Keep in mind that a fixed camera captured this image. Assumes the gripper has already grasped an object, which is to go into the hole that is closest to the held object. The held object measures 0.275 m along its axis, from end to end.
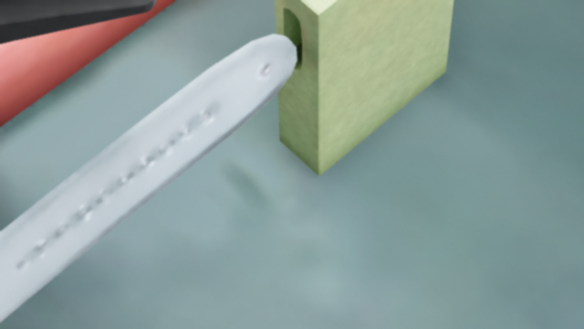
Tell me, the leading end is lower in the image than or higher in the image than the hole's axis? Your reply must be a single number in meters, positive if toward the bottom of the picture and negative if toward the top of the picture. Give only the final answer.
0.0012

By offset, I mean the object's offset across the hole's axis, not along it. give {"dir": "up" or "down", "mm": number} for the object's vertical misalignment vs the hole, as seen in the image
{"dir": "down", "mm": 1.2}

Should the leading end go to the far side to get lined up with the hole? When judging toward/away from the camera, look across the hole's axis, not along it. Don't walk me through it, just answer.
Yes

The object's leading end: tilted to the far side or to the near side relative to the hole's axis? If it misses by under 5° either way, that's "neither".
neither

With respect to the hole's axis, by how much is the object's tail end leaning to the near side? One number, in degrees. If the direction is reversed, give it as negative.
1

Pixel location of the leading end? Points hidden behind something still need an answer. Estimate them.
x=293, y=46

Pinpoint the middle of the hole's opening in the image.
x=293, y=40

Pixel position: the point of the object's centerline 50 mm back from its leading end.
x=145, y=161

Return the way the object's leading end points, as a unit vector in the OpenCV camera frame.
[0.73, -0.59, 0.35]

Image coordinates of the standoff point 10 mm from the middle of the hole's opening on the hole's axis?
x=264, y=62

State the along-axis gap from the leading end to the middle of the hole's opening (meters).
0.0022 m

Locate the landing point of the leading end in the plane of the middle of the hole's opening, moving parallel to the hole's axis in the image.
x=299, y=41

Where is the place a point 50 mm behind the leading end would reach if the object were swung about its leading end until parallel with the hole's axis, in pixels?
x=145, y=162

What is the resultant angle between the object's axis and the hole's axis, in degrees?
1°
